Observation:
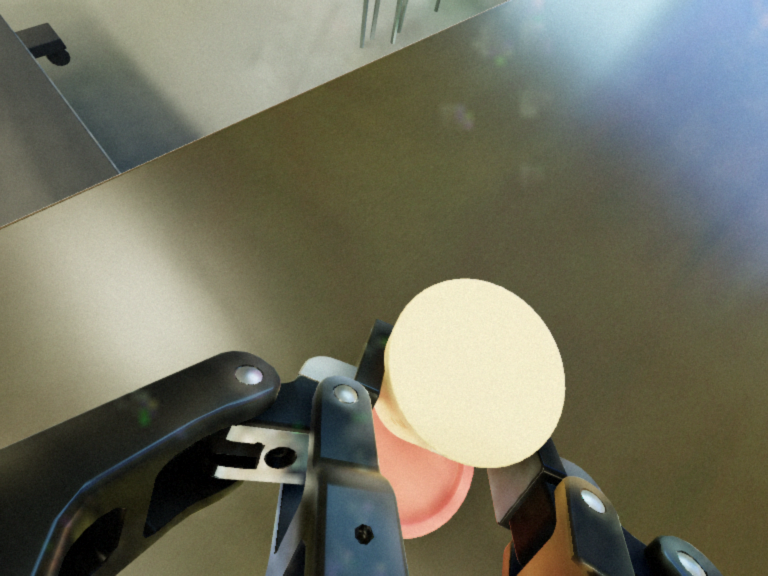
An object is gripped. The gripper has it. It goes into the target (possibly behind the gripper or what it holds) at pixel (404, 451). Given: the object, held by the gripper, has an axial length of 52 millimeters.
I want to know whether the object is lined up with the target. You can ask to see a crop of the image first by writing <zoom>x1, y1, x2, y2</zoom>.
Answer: <zoom>180, 156, 600, 576</zoom>
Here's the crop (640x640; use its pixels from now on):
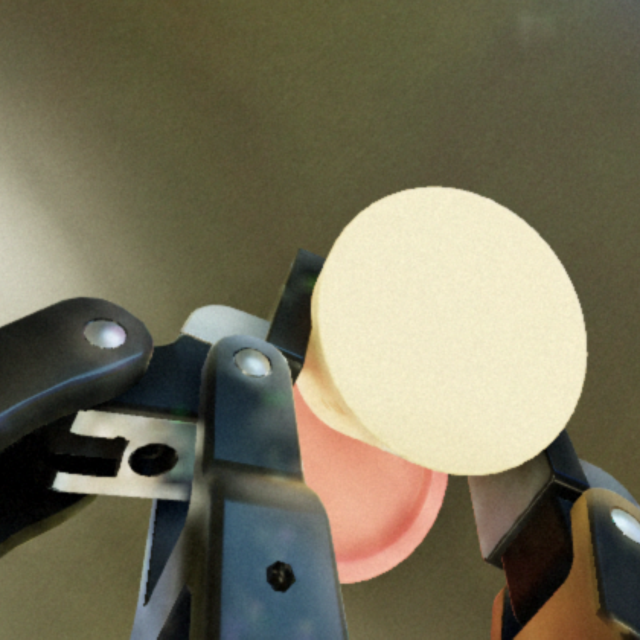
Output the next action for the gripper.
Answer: Tilt the object's tail end 3° toward the bottom of the picture, pivoting on its leading end. Shift the object 5.9 mm to the left and 21.5 mm toward the bottom of the picture. Then push it straight in.
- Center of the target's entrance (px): (341, 450)
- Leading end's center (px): (365, 356)
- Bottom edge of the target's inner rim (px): (343, 563)
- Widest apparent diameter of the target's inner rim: 211 px
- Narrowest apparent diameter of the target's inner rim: 187 px
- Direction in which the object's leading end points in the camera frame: [-0.19, 0.38, 0.91]
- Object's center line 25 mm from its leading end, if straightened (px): (397, 347)
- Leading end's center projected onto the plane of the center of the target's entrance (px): (362, 357)
